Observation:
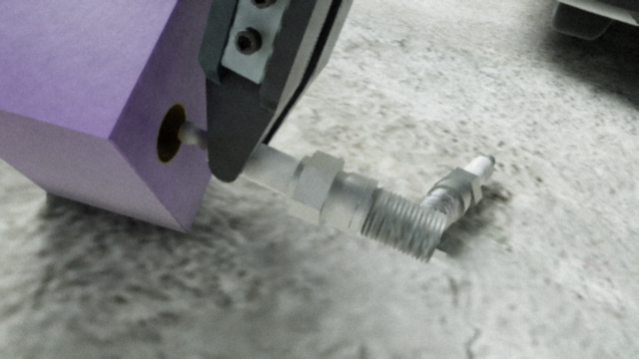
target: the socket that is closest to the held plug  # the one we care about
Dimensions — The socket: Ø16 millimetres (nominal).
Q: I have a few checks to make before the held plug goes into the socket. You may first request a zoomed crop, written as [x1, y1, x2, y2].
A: [130, 20, 370, 260]
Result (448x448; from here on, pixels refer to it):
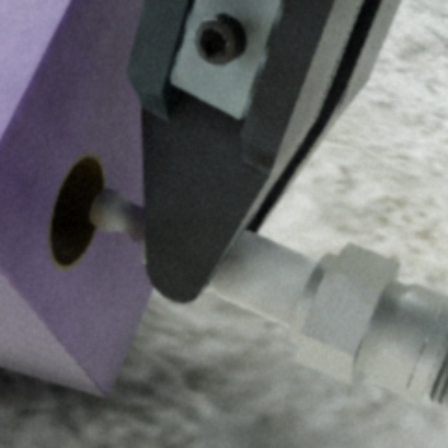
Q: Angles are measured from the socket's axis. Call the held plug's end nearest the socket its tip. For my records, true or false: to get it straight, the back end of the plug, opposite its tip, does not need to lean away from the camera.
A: False
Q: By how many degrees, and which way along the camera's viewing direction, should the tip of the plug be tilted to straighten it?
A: 2.1° toward the camera
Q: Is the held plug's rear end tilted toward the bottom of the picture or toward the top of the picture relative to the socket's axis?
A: Down
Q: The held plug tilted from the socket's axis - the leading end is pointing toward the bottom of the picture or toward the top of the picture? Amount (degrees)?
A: 7.6 deg up
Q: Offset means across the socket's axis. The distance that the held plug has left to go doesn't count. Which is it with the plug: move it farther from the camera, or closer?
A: Move it closer to the camera, 3.7 mm.
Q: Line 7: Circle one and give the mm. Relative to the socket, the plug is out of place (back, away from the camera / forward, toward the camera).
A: Back, away from the camera, 3.7 mm
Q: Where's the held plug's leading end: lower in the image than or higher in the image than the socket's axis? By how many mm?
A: 1.6 mm higher
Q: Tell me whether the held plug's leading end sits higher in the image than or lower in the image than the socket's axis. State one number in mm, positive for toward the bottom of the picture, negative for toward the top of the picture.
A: -1.6
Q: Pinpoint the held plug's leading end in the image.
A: [100, 206]
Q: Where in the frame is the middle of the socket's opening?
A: [78, 211]
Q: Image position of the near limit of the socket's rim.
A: [55, 205]
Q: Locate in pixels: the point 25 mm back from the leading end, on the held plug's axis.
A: [253, 271]
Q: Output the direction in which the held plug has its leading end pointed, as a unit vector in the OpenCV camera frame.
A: [-0.91, -0.39, 0.14]
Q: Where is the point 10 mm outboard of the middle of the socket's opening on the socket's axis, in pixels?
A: [144, 229]
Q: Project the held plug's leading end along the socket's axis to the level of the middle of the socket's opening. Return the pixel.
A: [91, 203]
